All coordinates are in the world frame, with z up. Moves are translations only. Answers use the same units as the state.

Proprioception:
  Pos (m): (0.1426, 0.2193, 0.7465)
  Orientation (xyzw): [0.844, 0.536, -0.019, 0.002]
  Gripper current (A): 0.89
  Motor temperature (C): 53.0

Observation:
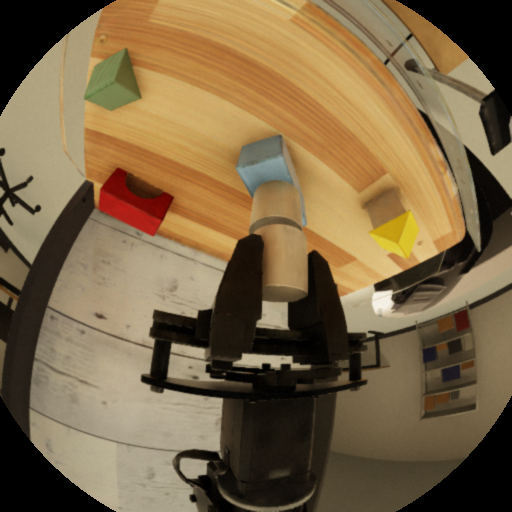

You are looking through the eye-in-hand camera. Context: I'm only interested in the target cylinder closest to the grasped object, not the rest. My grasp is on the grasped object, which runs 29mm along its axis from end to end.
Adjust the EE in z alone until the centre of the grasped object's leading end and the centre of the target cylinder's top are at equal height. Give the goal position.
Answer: (0.1426, 0.2193, 0.7433)
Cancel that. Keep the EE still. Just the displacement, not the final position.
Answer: (0.0000, 0.0000, 0.0000)
